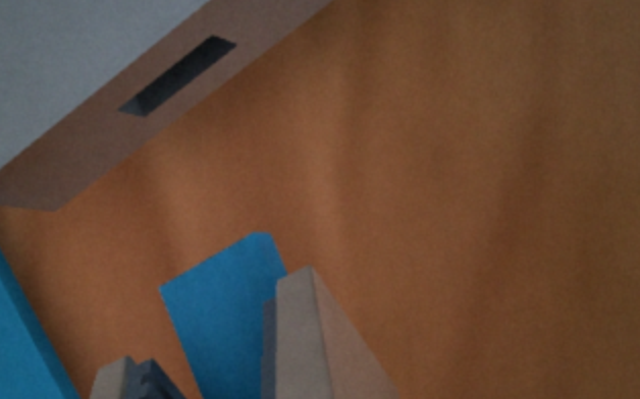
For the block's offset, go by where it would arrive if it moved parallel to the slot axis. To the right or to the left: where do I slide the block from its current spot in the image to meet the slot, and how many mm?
To the right, 5.5 mm
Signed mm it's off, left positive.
5.5 mm
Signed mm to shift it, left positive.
-5.5 mm
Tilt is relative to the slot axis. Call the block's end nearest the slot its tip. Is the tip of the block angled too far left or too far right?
Too far right
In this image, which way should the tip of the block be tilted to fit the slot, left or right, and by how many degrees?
Left, 3 degrees
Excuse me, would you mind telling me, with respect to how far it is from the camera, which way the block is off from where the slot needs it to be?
Too far from the camera
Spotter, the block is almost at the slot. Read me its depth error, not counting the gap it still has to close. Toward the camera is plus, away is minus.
-1.2 mm
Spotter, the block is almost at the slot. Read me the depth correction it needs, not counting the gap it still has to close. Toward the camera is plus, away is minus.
+1.2 mm
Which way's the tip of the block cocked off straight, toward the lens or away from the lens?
Toward
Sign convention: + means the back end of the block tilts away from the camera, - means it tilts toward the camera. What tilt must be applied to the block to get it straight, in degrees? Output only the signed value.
-4
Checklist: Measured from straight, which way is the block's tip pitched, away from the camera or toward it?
The tip is pitched 4° toward the camera.
